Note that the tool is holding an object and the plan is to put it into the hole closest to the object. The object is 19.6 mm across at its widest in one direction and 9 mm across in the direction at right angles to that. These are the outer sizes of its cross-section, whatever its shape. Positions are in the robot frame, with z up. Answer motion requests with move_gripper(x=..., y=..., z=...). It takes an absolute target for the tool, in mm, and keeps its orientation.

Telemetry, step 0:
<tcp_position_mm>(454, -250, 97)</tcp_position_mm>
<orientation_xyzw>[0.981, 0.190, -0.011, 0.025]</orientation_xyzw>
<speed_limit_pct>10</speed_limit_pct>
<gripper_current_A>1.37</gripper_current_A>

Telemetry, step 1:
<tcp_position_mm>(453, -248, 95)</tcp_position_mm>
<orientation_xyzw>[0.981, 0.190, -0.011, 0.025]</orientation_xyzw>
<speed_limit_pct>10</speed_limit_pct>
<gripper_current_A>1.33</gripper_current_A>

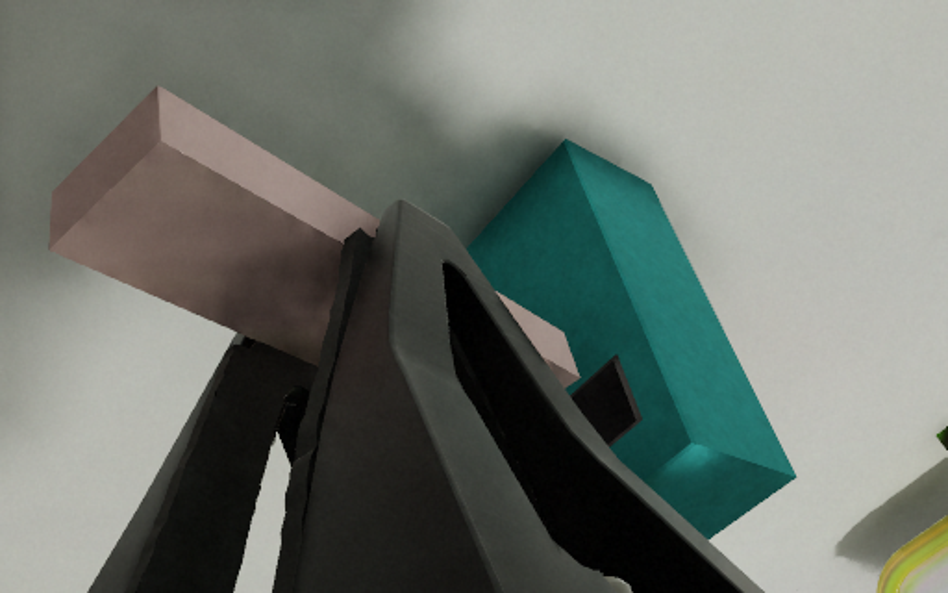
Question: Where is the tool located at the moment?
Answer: (453, -248, 95)
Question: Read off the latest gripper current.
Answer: 1.33 A
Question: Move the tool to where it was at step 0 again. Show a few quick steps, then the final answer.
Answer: Now at (453, -248, 95)
Move by (1, -2, 2)
x: 453 + 1 = 454
y: -248 - 2 = -250
z: 95 + 2 = 97
Final answer: move_gripper(x=454, y=-250, z=97)
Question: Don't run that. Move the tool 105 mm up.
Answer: move_gripper(x=453, y=-248, z=200)
